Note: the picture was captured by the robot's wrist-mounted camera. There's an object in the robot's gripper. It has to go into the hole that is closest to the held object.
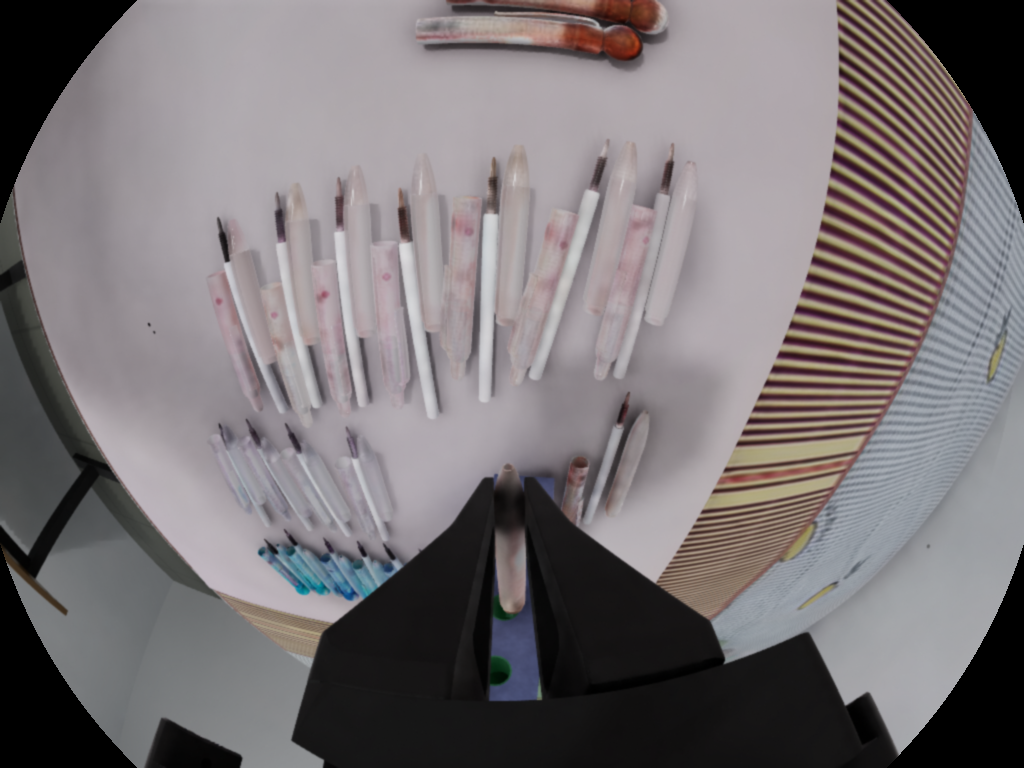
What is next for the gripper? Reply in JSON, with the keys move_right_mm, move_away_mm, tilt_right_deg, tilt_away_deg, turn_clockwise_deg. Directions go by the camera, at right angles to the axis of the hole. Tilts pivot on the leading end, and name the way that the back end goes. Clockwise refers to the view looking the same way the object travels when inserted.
{"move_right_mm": -3.6, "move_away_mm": 0.0, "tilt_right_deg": 0, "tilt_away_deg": -4, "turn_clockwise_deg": 0}
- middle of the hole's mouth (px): [504, 606]
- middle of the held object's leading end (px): [512, 605]
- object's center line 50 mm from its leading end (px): [510, 542]
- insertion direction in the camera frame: [0.02, 0.83, 0.55]
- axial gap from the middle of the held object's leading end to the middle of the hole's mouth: 1 mm
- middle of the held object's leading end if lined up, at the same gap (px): [504, 605]
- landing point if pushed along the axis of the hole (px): [512, 606]
